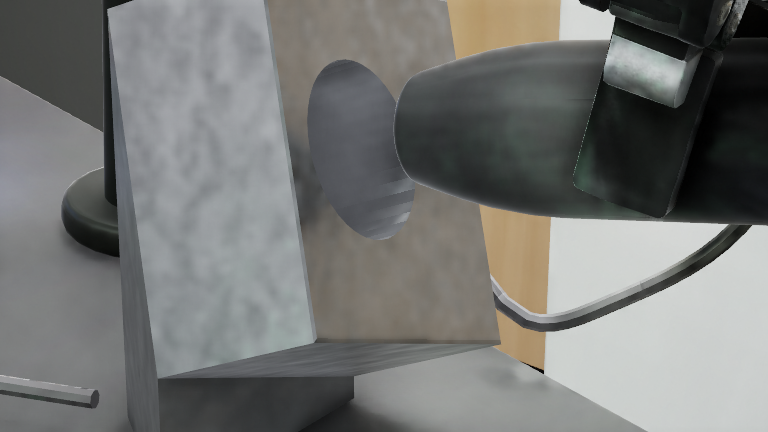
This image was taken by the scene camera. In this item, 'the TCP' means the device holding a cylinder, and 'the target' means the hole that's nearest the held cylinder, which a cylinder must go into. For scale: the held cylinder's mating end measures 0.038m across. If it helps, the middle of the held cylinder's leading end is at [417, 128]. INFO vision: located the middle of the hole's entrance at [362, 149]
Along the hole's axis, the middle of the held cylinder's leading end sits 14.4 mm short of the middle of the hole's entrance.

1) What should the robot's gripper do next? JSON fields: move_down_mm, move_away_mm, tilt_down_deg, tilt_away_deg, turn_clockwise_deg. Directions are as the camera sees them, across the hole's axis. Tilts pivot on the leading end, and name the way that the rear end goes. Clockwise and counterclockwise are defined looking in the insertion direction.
{"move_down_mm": 1.4, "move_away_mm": -1.8, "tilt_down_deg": -14, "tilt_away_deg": -2, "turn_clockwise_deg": 0}
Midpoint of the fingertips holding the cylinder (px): [655, 178]
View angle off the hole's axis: 57 degrees
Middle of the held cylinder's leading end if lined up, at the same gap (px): [414, 135]
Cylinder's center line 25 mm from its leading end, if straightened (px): [510, 102]
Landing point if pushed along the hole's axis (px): [365, 142]
